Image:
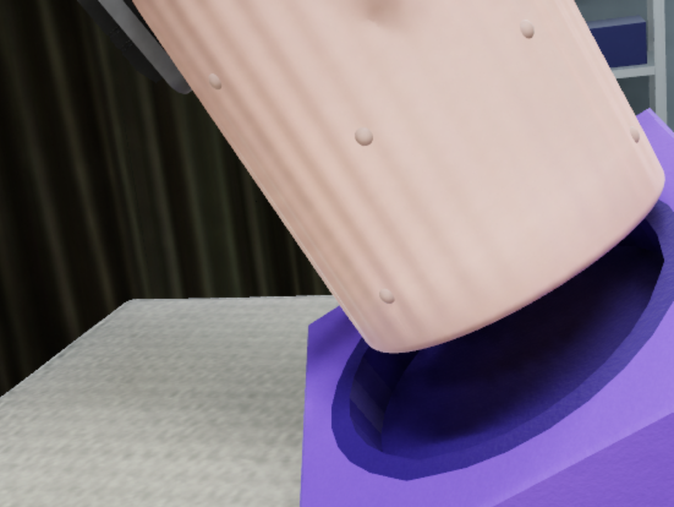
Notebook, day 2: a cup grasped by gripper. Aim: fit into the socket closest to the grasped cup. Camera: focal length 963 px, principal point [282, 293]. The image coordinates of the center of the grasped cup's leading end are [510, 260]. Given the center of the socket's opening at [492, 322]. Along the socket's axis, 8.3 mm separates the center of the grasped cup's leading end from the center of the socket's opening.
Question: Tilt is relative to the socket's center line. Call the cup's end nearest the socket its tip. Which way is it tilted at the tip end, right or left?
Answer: left

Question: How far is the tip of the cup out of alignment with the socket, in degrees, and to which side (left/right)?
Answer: 5 degrees, left

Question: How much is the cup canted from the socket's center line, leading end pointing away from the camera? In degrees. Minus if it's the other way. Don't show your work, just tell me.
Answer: -12

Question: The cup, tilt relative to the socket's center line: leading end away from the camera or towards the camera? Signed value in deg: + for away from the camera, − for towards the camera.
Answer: -12

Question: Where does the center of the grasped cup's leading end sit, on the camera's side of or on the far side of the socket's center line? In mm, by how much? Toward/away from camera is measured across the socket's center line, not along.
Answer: 4 mm to the far side

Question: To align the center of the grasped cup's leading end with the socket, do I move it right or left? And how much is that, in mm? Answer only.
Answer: 11 mm left
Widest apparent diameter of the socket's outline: 359 px
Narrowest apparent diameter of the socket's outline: 177 px
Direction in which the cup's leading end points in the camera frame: [0.54, 0.82, 0.16]
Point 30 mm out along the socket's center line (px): [419, 224]
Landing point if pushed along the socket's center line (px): [529, 287]
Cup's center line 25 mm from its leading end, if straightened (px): [449, 177]
